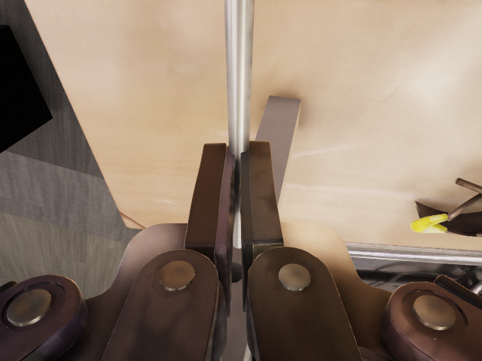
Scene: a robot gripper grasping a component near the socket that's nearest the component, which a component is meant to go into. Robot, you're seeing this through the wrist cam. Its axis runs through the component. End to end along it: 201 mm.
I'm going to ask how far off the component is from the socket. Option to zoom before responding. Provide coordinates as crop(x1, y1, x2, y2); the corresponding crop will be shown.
crop(180, 180, 290, 290)
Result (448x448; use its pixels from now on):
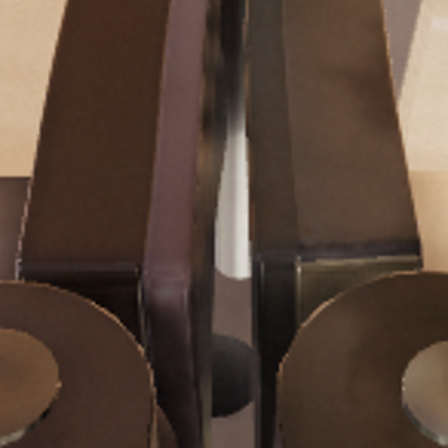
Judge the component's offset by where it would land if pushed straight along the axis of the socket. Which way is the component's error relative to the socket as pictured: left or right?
Right
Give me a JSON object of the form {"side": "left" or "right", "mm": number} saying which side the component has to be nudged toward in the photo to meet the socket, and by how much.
{"side": "left", "mm": 2.8}
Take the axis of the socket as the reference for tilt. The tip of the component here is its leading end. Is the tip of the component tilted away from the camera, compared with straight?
No
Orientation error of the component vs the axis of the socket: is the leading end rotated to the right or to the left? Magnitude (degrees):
0.6° left
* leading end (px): (240, 258)
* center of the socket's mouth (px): (214, 374)
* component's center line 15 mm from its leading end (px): (235, 138)
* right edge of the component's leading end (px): (268, 256)
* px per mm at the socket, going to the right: 11.3
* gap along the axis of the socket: 19.6 mm
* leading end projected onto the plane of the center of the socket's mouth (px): (246, 373)
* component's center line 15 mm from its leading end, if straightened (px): (234, 148)
